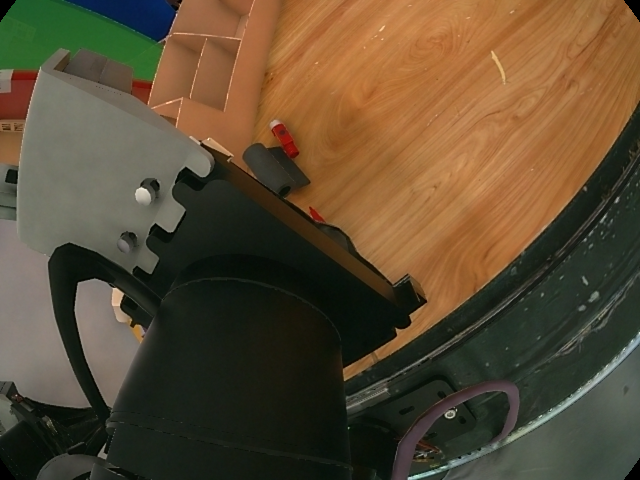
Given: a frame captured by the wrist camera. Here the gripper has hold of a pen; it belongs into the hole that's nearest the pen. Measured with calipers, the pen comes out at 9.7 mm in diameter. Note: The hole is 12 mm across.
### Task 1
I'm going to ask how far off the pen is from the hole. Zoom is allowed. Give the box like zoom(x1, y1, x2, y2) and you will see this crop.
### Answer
zoom(240, 130, 340, 230)
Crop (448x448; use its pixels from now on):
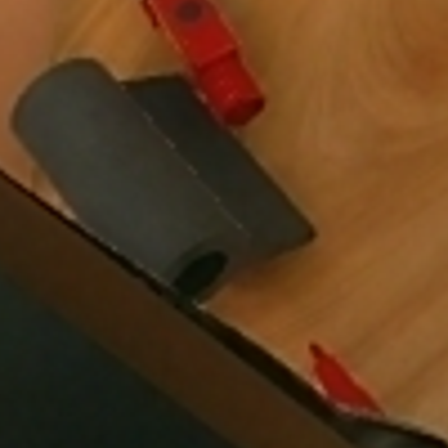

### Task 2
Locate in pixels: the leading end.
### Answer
(311, 343)

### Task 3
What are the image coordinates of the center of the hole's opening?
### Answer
(199, 275)

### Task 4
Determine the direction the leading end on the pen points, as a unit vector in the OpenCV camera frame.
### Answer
[-0.46, -0.76, 0.46]

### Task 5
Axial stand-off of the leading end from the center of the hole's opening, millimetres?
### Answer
23.7 mm

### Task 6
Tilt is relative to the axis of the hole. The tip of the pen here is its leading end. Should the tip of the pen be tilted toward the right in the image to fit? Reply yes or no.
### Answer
no

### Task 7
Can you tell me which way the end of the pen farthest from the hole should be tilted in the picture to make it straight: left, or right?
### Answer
Right

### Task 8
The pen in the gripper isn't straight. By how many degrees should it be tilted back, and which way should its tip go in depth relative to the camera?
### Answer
15.1°, tip toward the camera

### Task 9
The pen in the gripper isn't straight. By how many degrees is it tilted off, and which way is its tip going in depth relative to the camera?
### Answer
15.1°, tip away from the camera

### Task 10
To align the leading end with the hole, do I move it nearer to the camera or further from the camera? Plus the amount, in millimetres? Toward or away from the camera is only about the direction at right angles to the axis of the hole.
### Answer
further, 1.7 mm

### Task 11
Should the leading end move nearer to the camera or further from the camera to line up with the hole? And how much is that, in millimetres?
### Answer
further, 1.7 mm
